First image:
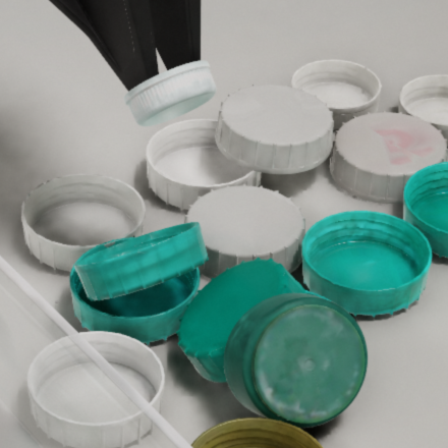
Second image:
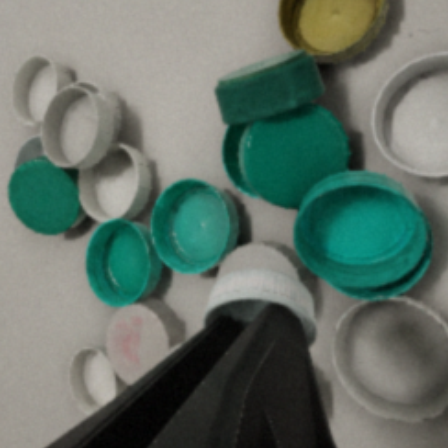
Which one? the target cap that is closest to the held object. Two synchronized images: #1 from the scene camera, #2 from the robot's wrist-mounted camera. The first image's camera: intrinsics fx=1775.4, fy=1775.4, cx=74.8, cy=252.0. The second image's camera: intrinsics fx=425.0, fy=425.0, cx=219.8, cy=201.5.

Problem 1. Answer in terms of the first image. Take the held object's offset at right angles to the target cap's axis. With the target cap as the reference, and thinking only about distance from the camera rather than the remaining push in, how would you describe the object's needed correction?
Further from the camera
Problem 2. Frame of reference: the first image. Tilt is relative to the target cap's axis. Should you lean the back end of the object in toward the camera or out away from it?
toward
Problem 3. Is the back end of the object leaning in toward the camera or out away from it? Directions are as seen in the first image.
away
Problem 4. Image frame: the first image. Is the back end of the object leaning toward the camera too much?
No
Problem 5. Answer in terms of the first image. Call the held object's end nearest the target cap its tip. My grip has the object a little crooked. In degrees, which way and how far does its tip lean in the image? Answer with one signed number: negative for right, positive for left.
-4°
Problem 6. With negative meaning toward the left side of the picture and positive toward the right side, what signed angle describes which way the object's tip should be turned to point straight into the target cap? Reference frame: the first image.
-4°
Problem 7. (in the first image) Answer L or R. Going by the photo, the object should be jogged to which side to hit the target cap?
L
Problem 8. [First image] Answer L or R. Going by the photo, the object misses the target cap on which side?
R
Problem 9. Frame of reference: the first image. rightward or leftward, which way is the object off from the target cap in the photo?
rightward
